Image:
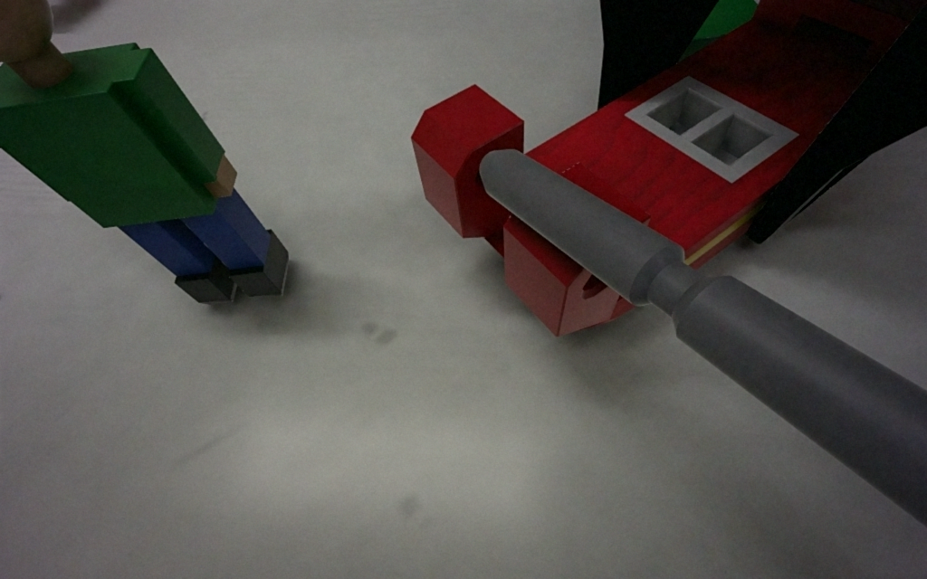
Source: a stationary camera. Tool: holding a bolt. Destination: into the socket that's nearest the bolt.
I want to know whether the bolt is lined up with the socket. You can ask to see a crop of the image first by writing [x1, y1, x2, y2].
[360, 0, 670, 310]
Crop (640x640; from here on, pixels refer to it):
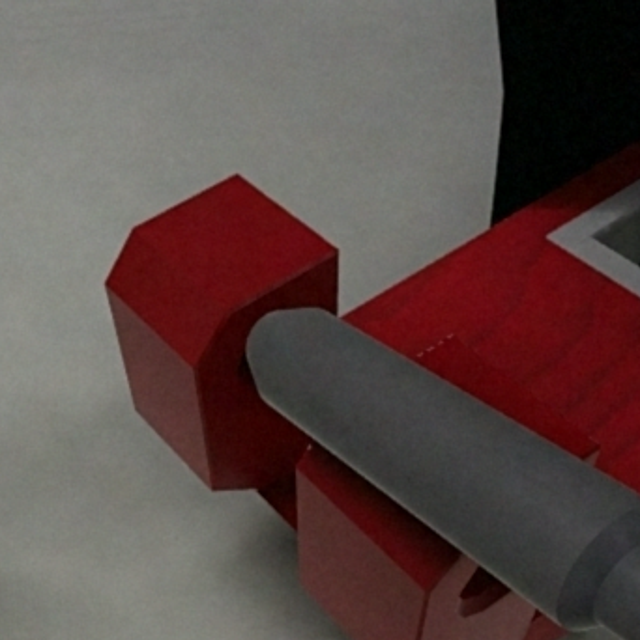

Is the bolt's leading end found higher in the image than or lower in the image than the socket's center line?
higher

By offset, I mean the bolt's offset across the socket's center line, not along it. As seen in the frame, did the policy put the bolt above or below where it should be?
Above

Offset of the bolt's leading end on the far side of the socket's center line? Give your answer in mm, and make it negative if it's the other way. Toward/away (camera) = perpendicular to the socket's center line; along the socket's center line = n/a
-11

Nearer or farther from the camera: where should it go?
farther

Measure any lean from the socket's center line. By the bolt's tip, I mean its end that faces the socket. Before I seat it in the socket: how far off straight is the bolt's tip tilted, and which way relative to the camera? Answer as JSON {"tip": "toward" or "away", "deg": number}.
{"tip": "away", "deg": 14}
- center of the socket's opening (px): [279, 362]
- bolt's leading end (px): [271, 341]
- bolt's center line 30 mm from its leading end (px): [555, 531]
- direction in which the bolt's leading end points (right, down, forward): [-0.49, -0.55, 0.68]
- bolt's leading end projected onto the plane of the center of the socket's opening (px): [228, 303]
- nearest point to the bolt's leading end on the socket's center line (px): [318, 398]
